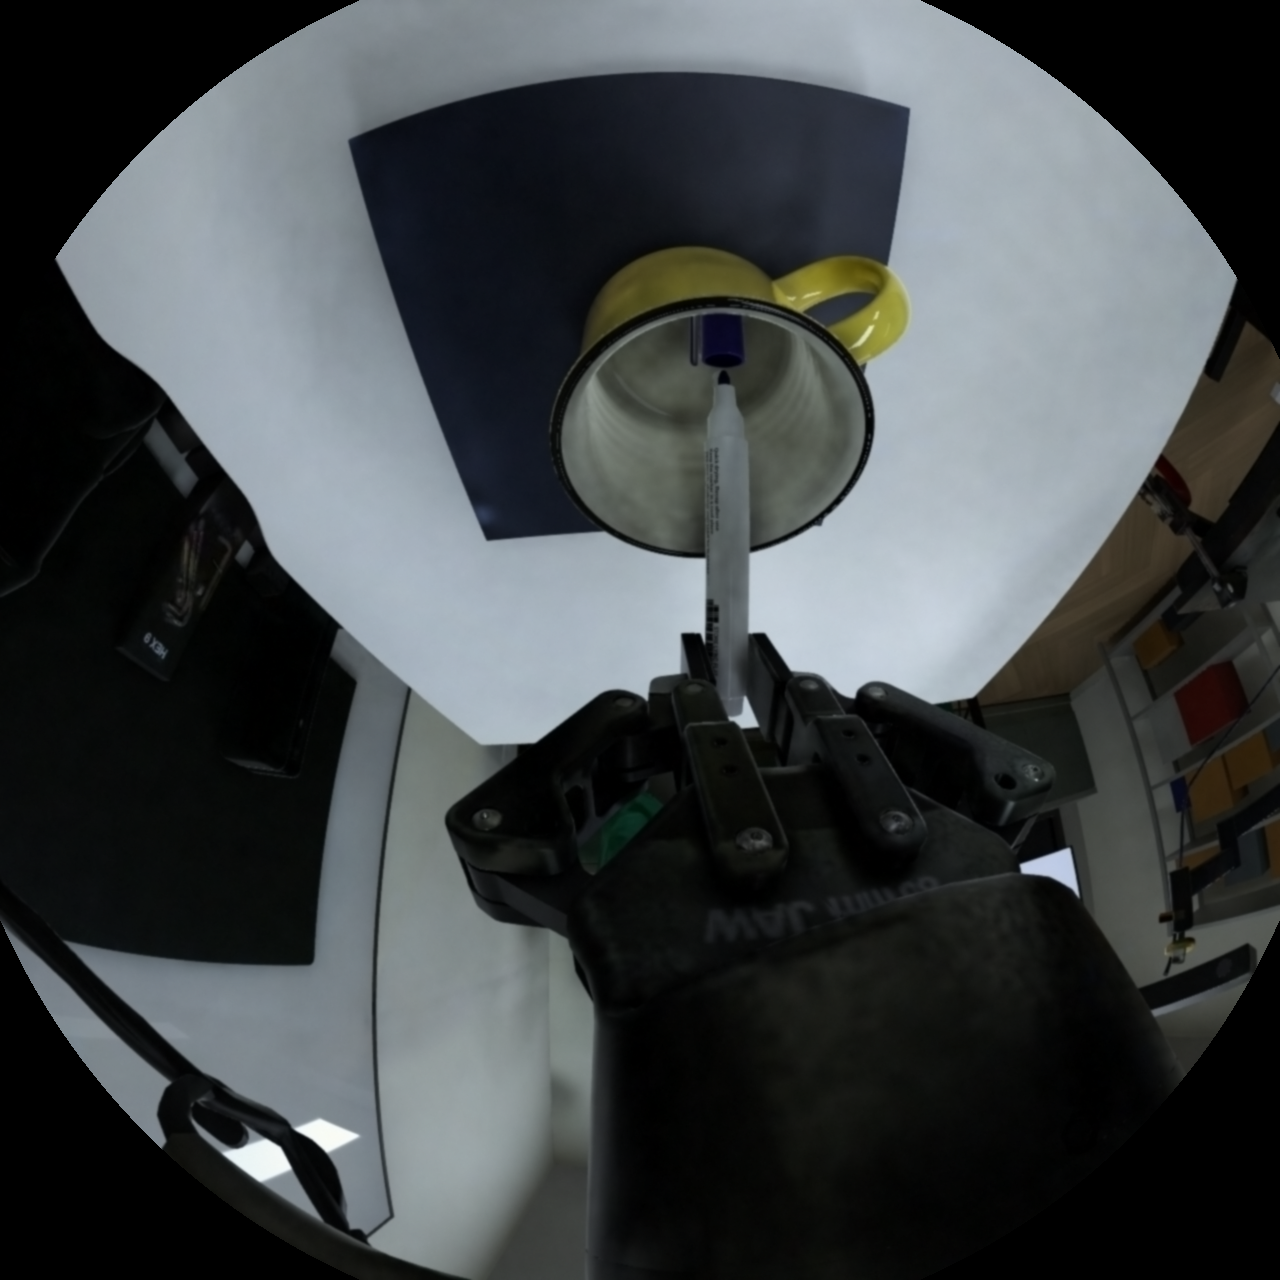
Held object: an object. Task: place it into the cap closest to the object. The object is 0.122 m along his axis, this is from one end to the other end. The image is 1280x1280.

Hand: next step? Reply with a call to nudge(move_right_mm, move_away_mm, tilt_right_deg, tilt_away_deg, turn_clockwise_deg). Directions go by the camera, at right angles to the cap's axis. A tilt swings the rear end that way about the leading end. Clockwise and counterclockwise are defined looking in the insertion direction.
nudge(0.1, -1.9, -1, 5, 0)

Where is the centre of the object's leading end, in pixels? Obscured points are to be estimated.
(723, 370)

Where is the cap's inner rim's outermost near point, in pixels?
(723, 353)

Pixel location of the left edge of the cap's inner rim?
(704, 361)

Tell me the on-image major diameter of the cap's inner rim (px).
37 px

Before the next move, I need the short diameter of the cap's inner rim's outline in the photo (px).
13 px

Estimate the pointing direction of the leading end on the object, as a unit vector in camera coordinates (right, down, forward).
[0.01, -1.00, -0.10]

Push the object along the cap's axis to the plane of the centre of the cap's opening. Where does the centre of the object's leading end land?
(723, 362)

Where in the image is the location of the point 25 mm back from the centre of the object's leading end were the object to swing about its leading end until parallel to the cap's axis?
(725, 435)

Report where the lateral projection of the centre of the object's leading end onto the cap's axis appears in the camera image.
(723, 368)

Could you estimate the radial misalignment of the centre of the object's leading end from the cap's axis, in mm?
1.9 mm
